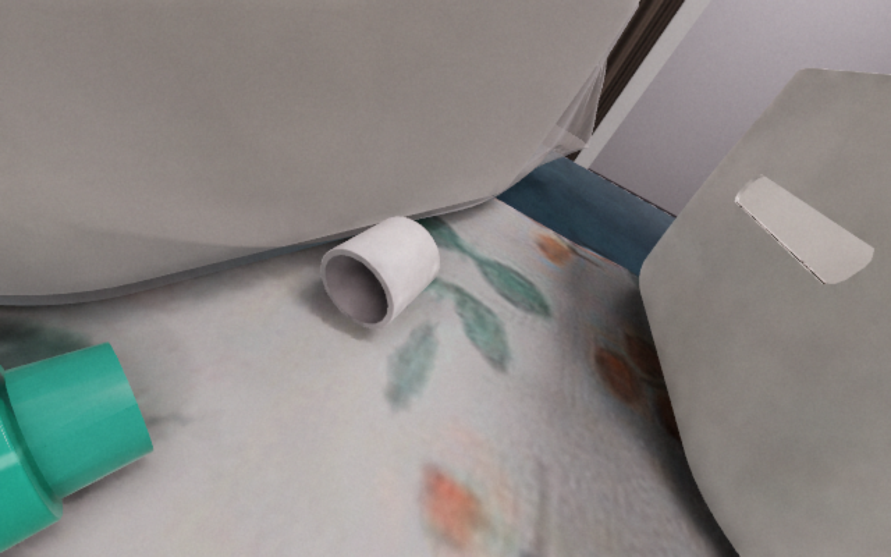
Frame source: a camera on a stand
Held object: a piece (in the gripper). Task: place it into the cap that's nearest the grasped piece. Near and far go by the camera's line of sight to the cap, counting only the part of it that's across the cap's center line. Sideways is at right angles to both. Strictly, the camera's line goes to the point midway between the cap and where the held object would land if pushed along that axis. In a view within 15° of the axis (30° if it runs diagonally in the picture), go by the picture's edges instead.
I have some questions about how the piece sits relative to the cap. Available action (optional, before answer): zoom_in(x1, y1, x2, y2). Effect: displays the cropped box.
zoom_in(10, 77, 490, 557)
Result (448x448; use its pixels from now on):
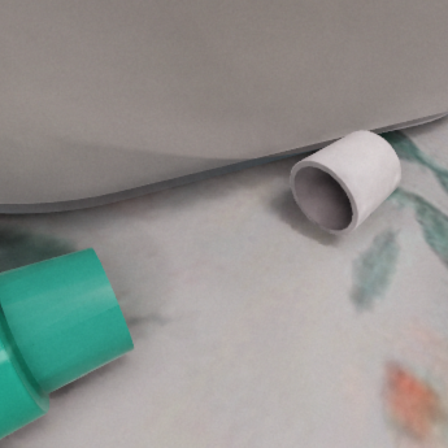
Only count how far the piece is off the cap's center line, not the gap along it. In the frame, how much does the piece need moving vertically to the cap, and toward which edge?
7.6 mm, toward the bottom edge
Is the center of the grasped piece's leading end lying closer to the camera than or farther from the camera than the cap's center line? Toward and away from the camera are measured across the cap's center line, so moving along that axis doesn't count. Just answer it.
farther
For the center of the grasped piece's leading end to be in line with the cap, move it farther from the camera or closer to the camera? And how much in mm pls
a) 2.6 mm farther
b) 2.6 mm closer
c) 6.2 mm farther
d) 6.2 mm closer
d
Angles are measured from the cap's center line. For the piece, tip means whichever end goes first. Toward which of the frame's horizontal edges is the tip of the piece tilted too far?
Toward the bottom edge
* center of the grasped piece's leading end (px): [113, 298]
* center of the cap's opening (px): [322, 200]
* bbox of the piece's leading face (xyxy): [91, 247, 135, 348]
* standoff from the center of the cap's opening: 42.5 mm
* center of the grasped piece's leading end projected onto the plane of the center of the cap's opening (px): [295, 185]
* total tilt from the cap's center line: 15°
